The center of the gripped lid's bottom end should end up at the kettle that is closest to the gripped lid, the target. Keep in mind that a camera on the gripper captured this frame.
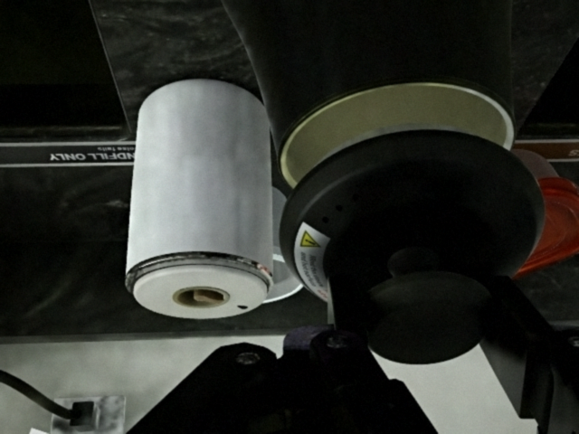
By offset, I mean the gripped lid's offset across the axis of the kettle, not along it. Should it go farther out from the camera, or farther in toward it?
Farther out from the camera, 5.6 mm.
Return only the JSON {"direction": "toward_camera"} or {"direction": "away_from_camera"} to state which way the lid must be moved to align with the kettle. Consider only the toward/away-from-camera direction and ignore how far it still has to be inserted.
{"direction": "away_from_camera"}
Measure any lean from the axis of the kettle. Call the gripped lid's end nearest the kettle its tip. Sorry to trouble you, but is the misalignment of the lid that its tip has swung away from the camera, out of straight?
Yes
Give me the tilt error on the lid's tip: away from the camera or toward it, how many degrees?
Away from the camera, 16°
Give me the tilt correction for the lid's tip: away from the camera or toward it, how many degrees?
Toward the camera, 16°
